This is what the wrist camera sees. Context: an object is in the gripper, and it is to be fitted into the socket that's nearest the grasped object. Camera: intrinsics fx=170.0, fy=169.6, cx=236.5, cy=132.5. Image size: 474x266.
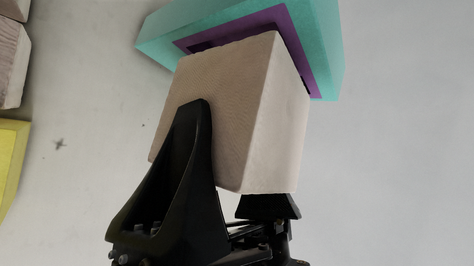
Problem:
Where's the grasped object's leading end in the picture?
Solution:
(249, 78)
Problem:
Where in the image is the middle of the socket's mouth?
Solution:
(250, 71)
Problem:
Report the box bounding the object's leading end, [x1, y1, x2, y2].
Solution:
[178, 26, 311, 101]
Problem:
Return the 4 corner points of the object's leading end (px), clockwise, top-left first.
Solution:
(178, 56), (277, 26), (311, 97), (236, 101)
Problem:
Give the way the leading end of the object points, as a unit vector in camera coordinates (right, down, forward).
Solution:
[0.22, -0.96, 0.18]
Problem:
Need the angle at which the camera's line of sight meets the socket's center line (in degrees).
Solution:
62°
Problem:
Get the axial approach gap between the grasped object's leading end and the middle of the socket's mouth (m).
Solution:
0.0094 m
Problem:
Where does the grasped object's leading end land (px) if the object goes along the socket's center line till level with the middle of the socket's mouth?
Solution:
(252, 68)
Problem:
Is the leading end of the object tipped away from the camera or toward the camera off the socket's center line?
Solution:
Away
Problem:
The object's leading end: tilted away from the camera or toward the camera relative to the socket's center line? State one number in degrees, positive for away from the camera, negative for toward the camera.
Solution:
3
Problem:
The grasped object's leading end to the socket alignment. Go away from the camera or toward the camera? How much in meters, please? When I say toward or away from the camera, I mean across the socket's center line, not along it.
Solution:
Away, 0.0059 m
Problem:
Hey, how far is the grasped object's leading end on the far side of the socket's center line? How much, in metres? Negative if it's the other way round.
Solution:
-0.0059
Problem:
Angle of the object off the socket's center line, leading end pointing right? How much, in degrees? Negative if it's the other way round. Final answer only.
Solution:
-4
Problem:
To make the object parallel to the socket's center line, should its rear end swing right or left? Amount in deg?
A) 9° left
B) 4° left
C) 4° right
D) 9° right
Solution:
B
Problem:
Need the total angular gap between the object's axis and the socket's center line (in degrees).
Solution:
5°
